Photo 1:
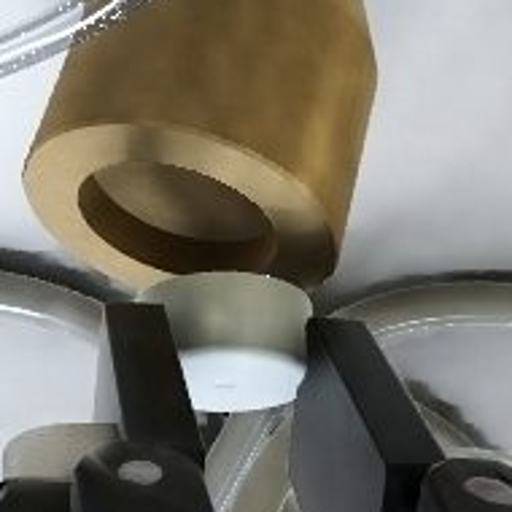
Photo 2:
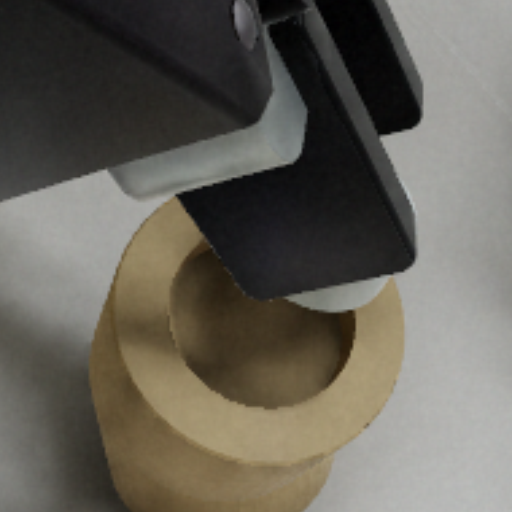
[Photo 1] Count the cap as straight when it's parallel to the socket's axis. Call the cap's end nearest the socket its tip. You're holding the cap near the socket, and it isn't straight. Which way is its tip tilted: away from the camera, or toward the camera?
toward
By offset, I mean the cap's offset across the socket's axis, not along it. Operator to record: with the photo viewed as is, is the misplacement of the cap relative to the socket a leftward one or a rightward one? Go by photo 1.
Rightward
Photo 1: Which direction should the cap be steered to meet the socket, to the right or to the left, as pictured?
It should be steered to the left.
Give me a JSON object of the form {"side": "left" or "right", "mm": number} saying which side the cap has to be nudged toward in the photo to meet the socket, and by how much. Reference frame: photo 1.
{"side": "left", "mm": 8.4}
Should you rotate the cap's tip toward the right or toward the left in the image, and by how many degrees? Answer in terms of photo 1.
Toward the right, 16°
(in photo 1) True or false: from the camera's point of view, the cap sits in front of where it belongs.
False
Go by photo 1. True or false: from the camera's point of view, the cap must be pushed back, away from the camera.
False
